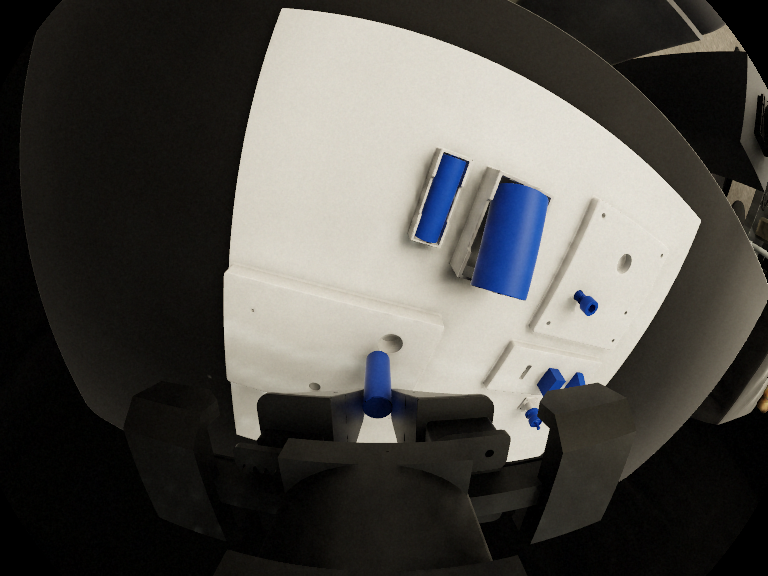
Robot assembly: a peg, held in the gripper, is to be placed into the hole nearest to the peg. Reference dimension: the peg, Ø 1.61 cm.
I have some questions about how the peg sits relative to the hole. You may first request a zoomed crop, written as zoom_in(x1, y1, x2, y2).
zoom_in(290, 300, 440, 450)
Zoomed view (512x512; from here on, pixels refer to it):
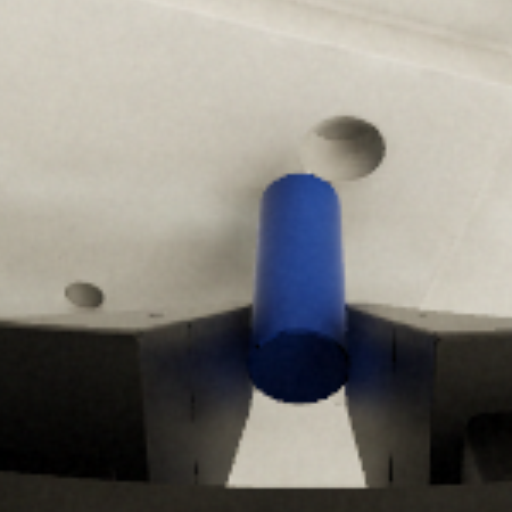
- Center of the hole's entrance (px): (342, 150)
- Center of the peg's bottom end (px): (299, 207)
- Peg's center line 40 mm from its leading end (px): (299, 334)
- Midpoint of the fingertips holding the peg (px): (307, 323)
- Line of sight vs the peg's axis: 32 deg
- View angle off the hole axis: 39 deg
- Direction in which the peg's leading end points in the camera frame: [-0.01, -0.31, 0.95]
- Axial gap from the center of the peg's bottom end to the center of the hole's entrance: 8.5 mm
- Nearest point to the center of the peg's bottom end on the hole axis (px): (344, 178)
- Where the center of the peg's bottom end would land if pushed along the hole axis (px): (299, 179)
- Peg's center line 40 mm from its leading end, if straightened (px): (300, 364)

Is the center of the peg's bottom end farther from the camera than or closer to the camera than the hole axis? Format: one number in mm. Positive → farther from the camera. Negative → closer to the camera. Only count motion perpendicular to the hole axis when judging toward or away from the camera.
7.2

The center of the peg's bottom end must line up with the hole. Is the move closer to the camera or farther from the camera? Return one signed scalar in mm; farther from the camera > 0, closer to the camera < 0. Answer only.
-7.2

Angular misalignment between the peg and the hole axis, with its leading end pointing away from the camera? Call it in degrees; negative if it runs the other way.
10

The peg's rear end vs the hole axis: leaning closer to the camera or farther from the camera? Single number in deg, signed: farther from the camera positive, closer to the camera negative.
-10

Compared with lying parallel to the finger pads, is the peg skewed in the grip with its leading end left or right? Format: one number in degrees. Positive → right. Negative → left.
-1
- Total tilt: 10 deg
